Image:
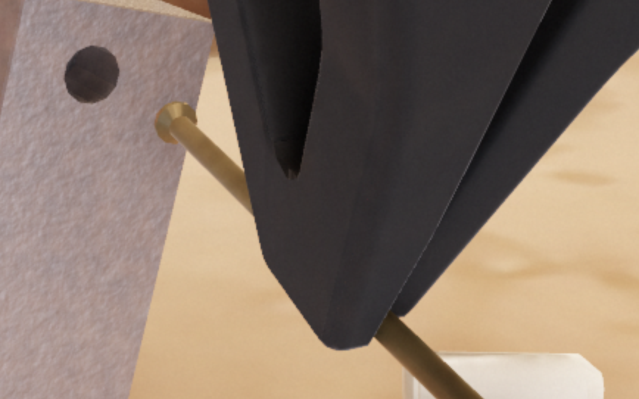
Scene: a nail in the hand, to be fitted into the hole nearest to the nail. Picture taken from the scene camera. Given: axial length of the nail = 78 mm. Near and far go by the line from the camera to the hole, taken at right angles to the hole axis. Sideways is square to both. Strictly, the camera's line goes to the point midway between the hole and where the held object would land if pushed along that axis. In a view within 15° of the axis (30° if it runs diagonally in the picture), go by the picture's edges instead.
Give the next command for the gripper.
Tilt the nail's rear end 8° toward the top of the picture, pivoting on its leading end. Then slide it straight in.

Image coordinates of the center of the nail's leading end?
(172, 119)

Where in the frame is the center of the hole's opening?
(91, 74)

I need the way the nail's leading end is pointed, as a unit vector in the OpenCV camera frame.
[-0.25, -0.38, 0.89]

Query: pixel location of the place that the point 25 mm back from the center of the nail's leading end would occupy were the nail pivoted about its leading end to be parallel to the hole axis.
(289, 182)

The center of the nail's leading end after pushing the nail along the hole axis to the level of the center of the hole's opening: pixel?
(92, 76)

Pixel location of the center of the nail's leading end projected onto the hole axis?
(172, 117)

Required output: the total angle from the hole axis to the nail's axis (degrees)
8°
